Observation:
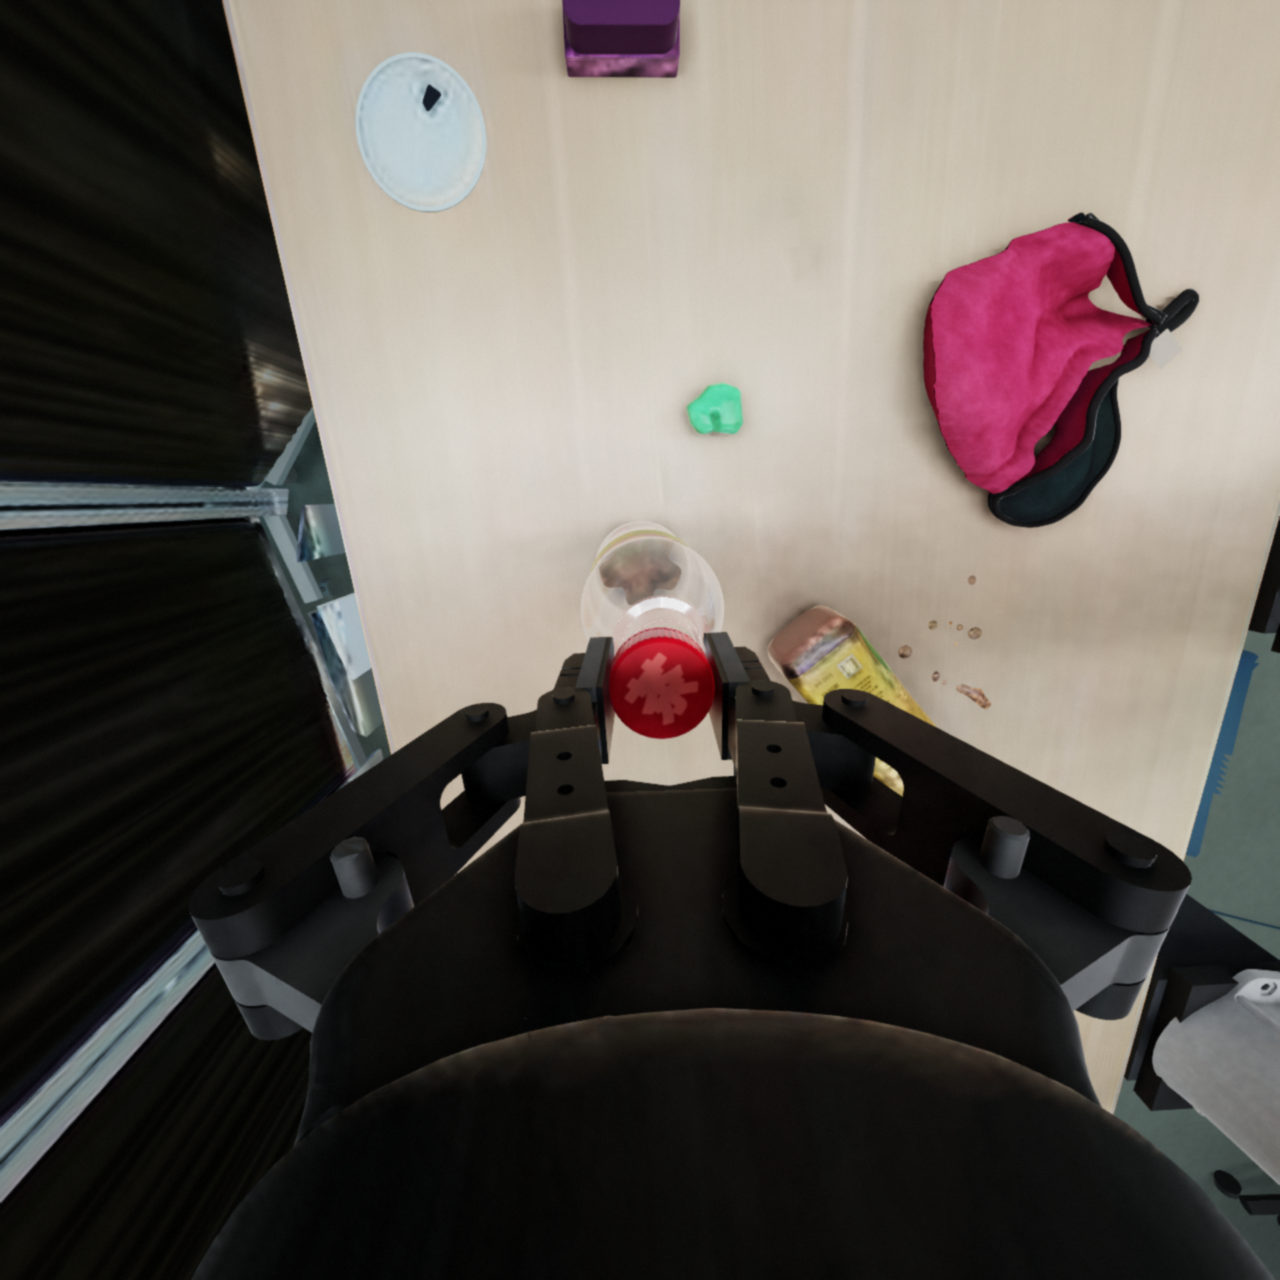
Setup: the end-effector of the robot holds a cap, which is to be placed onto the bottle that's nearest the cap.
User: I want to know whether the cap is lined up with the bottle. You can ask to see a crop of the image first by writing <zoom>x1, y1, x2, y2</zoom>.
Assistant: <zoom>520, 560, 730, 770</zoom>
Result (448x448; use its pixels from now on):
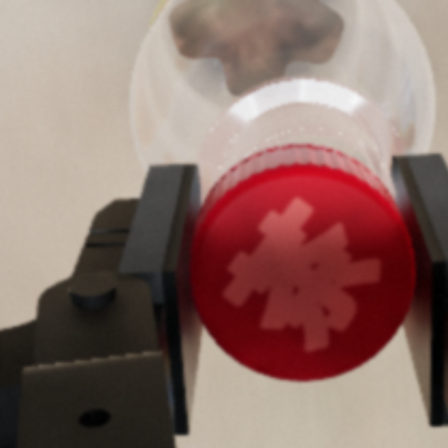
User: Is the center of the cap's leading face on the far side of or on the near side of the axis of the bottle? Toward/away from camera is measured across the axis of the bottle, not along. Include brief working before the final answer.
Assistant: Leading end at (298, 245), bottle at (309, 211)
Gap along the axis ≈ 2.3 mm
Pushed straight on, it lands at (297, 240)
Its miss has a component of 25.7 px to the far side
Scale that way ≈ 6.68 px/mm
Offset = 25.7 / 6.68 = 3.8 mm
Answer: Far side
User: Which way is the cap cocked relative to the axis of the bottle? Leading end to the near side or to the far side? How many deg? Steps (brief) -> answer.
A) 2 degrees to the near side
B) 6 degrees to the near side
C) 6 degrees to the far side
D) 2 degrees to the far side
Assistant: Leading end at (298, 245)
10 mm back along its center line: (300, 265)
If it were straight, that would be at (303, 271)
The difference has a component of 6.9 px to the near side
At about 7.13 px/mm, that's 6.9 / 7.13 = 1.0 mm
Its back end leans asin(1.0 / 10) = 6° that way, so its leading end points to the far side
Answer: C
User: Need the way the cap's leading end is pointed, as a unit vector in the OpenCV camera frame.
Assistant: [0.01, -0.19, 0.98]
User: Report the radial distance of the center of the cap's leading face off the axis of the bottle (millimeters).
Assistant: 4.6
